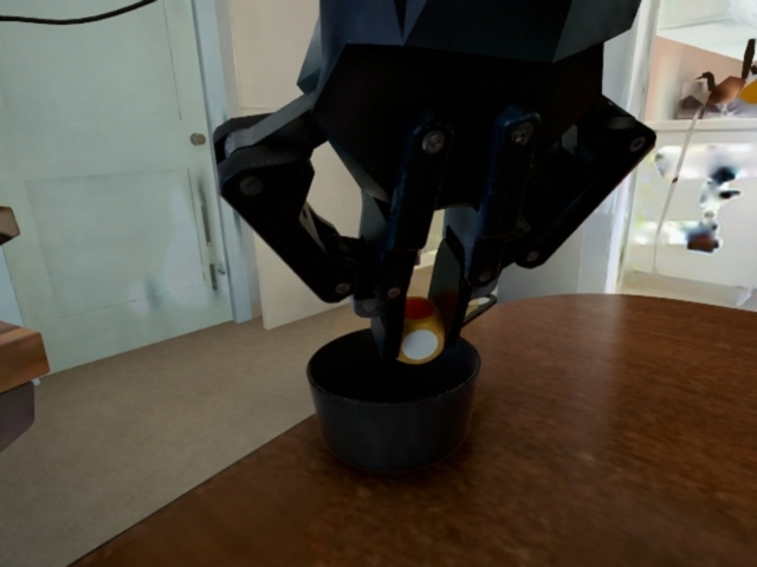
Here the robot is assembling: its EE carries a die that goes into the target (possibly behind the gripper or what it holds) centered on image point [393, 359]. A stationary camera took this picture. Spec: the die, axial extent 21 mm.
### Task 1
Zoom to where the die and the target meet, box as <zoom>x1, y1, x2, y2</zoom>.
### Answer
<zoom>170, 107, 630, 567</zoom>
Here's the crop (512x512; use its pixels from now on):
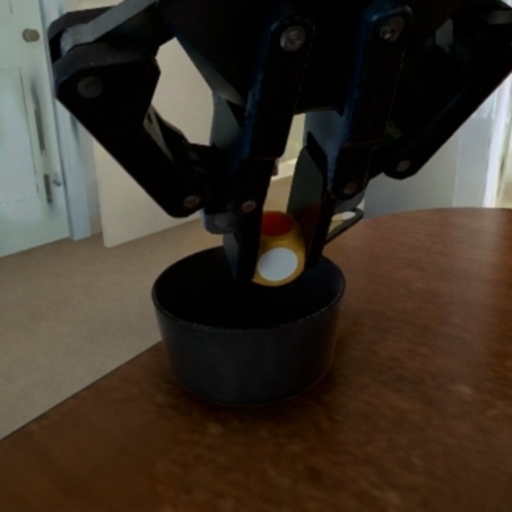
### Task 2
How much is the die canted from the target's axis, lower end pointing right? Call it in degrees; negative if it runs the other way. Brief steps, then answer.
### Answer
Lower end at [270, 269]
20 mm back along its center line: [272, 227]
If it were straight, that would be at [270, 221]
The difference has a component of 1.8 px right
At about 2.67 px/mm, that's 1.8 / 2.67 = 0.7 mm
Its top leans asin(0.7 / 20) = 2° that way, so its lower end points left
=> -2
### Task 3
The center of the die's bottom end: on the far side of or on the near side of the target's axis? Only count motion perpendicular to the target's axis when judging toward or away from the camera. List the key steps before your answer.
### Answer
Lower end at [270, 269], target at [247, 281]
Gap along the axis ≈ 14.2 mm
Pushed straight in, it lands at [271, 301]
Its miss has a component of 21.1 px to the near side
Scale that way ≈ 1.14 px/mm
Offset = 21.1 / 1.14 = 18.5 mm
=> Near side
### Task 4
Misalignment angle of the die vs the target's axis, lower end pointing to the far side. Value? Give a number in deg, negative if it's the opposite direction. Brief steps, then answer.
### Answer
If it were straight, the die would be seen about 64° from end-on
It's seen about 51° from end-on
Its top leans 64 - 51 = 13° to the near side, so its lower end points to the far side
=> 13
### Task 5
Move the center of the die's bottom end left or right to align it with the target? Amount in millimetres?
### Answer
Left, 9.6 mm
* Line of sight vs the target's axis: 63°
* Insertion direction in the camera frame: [0.03, 0.95, 0.30]
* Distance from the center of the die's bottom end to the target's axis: 20.9 mm
